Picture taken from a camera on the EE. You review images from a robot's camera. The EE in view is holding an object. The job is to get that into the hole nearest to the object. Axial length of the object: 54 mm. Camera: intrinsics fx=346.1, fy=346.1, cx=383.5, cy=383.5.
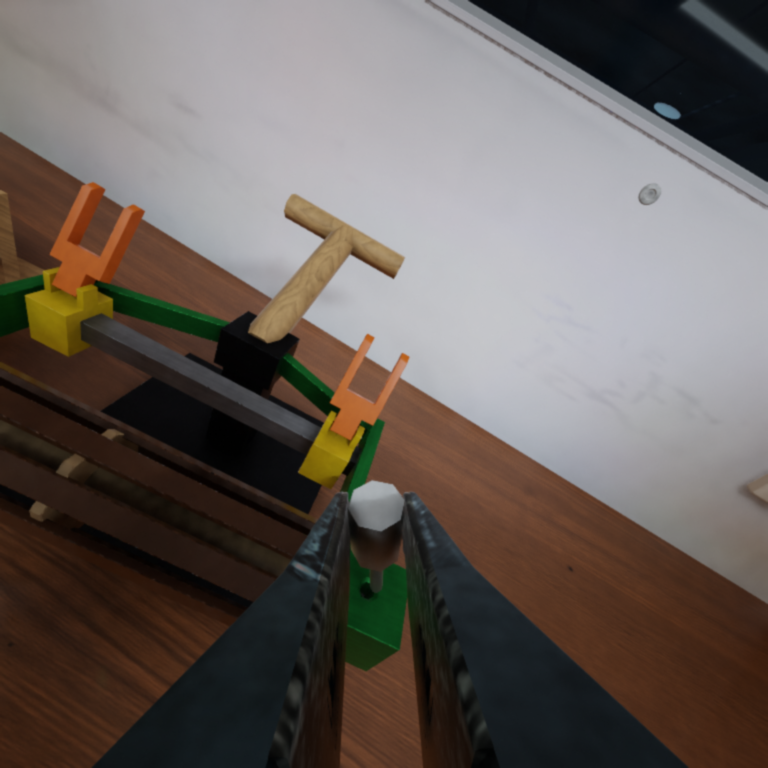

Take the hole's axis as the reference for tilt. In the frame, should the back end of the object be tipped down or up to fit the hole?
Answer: down
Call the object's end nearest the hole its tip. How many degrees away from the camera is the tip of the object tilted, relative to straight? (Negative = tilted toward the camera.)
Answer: 19°
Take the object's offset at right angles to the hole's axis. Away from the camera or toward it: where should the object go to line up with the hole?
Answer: Away from it
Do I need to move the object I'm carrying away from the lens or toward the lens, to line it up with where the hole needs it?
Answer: I need to move it away from the lens.
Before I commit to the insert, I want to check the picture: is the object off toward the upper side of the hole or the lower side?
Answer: It's off toward the lower side in the picture.
